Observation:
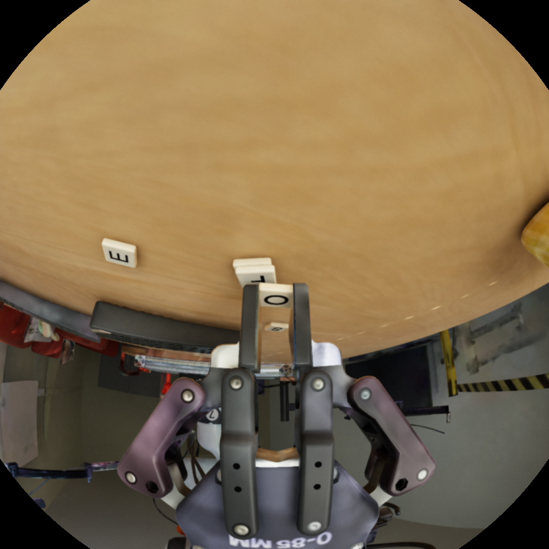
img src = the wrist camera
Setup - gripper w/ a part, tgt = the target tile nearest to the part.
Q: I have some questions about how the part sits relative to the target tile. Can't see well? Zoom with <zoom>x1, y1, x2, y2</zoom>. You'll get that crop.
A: <zoom>190, 200, 350, 360</zoom>
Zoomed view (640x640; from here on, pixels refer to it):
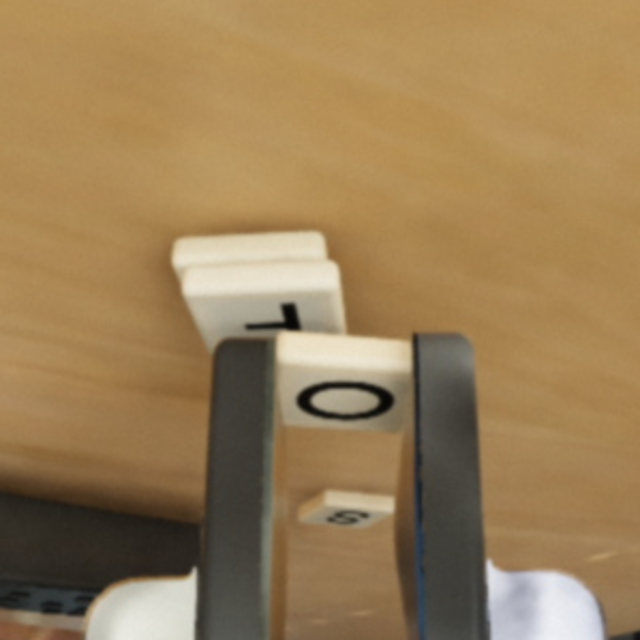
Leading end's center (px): (344, 370)
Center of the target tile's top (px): (267, 325)
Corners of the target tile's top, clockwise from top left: (177, 292), (338, 286), (347, 354), (207, 358)
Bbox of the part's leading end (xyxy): [260, 325, 439, 407]
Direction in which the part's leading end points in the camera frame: [0.00, -0.85, 0.52]
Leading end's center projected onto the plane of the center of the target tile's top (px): (343, 325)
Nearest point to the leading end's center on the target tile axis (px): (266, 371)
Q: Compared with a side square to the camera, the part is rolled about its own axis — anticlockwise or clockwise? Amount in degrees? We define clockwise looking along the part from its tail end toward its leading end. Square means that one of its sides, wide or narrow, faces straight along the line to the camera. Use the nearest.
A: Clockwise, 10°
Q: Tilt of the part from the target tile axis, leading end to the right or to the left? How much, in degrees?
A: Right, 1°
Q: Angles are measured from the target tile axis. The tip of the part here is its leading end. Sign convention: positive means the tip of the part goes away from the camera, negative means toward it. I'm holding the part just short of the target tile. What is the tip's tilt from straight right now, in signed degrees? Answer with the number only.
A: 4
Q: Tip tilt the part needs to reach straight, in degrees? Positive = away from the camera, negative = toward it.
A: -4°
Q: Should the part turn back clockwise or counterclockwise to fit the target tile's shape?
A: counterclockwise
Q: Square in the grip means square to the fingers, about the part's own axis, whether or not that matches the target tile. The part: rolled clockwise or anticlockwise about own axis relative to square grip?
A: Clockwise
